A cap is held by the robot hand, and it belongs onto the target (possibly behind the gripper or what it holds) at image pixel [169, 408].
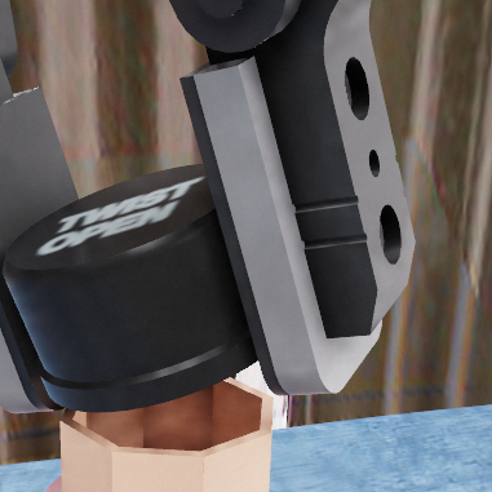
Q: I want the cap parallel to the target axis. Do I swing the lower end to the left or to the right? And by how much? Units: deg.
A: 19 deg left

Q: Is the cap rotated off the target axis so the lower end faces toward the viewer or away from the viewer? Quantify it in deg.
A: 2 deg away

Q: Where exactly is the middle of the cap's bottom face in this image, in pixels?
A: (172, 341)

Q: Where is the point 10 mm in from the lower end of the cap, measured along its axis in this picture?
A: (145, 267)

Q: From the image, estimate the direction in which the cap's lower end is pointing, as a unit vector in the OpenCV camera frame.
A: [0.32, 0.87, 0.39]

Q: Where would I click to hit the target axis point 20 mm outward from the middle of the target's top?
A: (172, 253)

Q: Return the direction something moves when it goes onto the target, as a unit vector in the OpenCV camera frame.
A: [-0.01, 0.93, 0.38]

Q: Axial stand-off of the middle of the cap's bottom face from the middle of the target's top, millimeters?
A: 8.7 mm

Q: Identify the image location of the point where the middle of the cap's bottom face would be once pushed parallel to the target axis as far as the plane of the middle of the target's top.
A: (171, 406)
